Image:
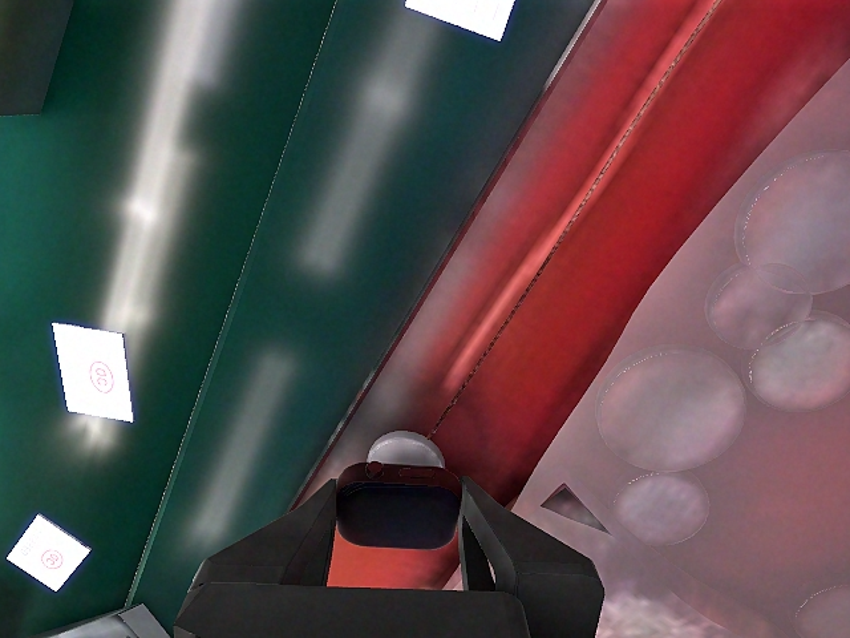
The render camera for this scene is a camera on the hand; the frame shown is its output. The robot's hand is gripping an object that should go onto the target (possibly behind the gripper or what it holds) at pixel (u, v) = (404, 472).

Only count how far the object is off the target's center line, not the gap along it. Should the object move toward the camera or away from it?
toward

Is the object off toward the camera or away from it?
away

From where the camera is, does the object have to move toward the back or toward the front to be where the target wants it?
front

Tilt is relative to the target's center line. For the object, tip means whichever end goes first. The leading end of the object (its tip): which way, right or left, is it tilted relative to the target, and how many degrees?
Left, 9°

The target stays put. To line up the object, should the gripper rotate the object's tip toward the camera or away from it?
Rotate the tip 13° away from the camera.

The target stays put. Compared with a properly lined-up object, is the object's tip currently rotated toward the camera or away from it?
The tip is rotated 13° toward the camera.

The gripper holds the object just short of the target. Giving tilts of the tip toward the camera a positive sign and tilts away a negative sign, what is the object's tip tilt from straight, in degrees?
+13°
